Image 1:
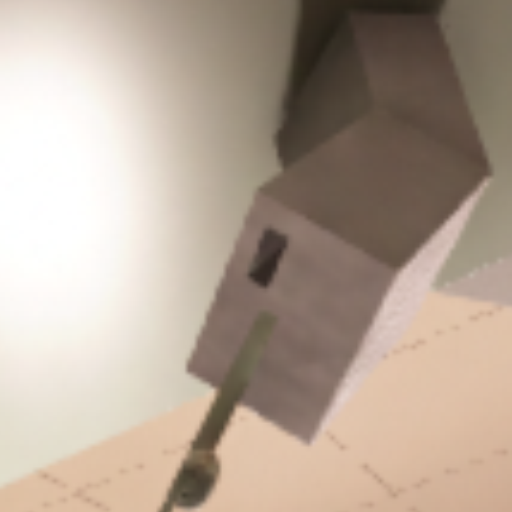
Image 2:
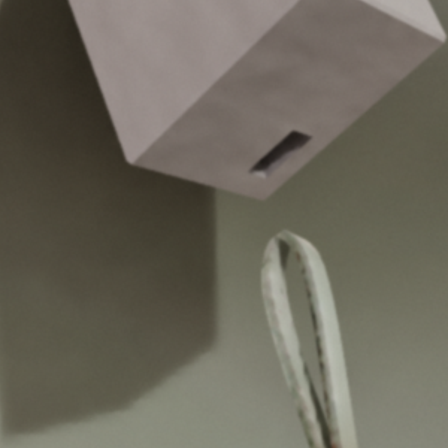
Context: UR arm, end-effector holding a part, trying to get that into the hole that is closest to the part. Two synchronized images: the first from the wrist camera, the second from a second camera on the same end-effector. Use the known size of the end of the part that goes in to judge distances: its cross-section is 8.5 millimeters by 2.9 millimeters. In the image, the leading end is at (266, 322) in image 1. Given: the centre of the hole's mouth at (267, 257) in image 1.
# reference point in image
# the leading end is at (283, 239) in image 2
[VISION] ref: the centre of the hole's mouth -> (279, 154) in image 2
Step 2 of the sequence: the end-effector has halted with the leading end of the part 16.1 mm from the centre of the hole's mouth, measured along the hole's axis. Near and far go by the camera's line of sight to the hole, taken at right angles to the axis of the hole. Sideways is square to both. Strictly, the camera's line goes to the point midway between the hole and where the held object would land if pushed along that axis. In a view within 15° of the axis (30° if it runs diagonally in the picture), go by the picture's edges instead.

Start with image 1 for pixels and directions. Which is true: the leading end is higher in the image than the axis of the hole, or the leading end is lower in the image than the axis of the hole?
Lower
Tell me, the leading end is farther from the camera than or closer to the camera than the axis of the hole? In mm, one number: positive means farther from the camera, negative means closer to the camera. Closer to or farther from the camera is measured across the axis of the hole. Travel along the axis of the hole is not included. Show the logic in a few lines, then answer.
Image 1: leading end at (266, 322), hole at (267, 257)
Image 2: leading end at (283, 239), hole at (279, 154)
Let g be the gap along the axis, d the offset away from image 1's camera, and s the offset downward in image 1
s ≈ 7.2 mm
In image 1 it looks 5.9 mm out along the axis: 0.51 g + 0.86 d - 0.03 s = 5.9
In image 2 it looks 10.1 mm out along the axis: 0.85 g - 0.1 d - 0.53 s = 10.1
Solving: g = 16.1 mm, d = -2.4 mm
Answer: -2.4
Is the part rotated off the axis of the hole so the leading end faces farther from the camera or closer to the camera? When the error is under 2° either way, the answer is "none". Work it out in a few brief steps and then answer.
Leading end at (266, 322)
30 mm back along its center line: (212, 430)
If it were straight, that would be at (171, 409)
The difference has a component of 15.4 px closer to the camera
At about 6.2 px/mm, that's 15.4 / 6.2 = 2.5 mm
Its tail end leans asin(2.5 / 30) = 5° that way, so its leading end points farther from the camera
Answer: Farther
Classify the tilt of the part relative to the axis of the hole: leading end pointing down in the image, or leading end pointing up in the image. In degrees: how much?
Up, 10°
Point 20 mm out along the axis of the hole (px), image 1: (211, 303)
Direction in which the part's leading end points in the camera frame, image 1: [0.22, -0.57, 0.79]
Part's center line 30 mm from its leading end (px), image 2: (332, 439)
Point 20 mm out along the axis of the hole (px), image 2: (329, 274)
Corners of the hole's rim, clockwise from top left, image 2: (246, 172), (293, 130), (312, 137), (266, 178)
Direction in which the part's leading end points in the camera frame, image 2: [-0.23, -0.84, 0.49]
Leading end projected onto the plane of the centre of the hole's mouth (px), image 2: (243, 140)
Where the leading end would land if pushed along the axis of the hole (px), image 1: (307, 284)
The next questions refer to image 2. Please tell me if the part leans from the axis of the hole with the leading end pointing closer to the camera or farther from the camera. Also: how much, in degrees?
Farther, 9°
